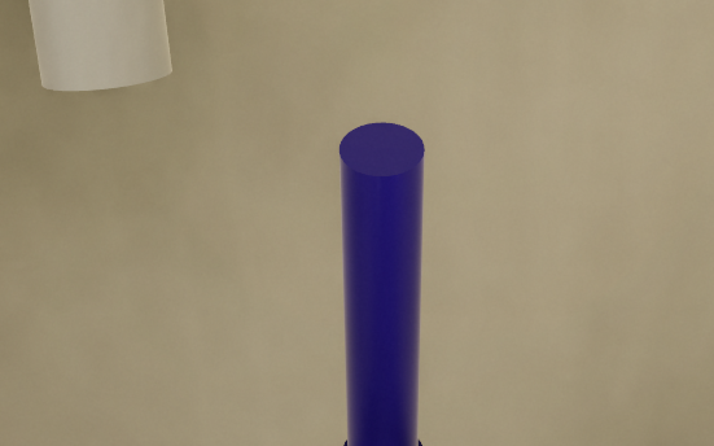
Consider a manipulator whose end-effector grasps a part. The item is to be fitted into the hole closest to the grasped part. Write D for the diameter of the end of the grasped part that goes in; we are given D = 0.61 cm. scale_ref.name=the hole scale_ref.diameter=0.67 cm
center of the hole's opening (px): [108, 77]
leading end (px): [381, 148]
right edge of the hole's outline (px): [161, 71]
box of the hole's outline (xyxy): [53, 66, 161, 88]
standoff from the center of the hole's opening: 7.0 mm
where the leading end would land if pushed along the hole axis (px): [374, 49]
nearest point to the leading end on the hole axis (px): [122, 179]
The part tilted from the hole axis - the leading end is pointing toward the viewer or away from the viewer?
toward
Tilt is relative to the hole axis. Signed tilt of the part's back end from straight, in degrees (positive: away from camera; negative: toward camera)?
+24°
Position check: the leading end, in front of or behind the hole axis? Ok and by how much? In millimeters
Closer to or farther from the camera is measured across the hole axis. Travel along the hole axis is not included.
0.7 mm behind
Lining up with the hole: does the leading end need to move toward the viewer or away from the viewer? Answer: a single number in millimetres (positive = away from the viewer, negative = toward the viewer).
-0.7
